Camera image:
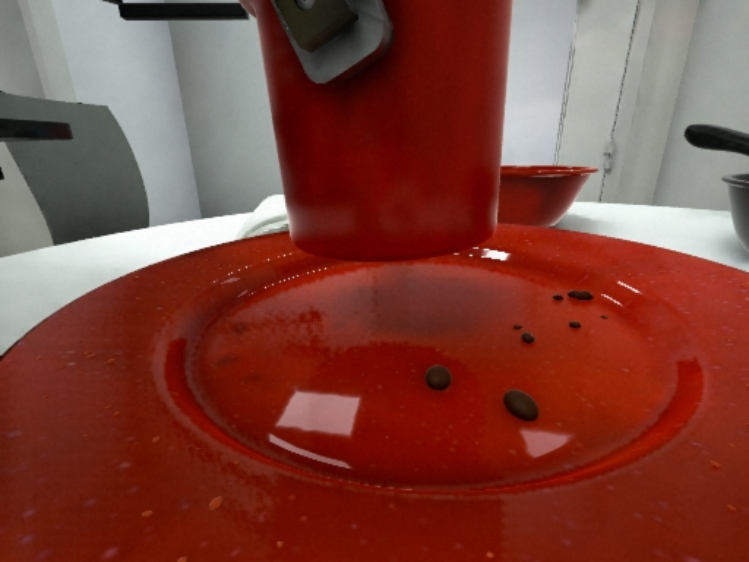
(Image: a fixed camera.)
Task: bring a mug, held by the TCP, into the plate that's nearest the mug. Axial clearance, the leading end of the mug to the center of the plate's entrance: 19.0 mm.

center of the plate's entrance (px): (394, 277)
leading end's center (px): (392, 233)
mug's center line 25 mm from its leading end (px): (389, 169)
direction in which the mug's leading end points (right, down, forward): [0.06, 0.93, 0.35]
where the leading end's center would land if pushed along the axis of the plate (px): (392, 278)

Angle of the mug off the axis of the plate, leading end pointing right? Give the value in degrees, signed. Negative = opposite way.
2.5

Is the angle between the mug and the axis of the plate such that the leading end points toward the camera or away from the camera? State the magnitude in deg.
1.0° away
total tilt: 2.7°
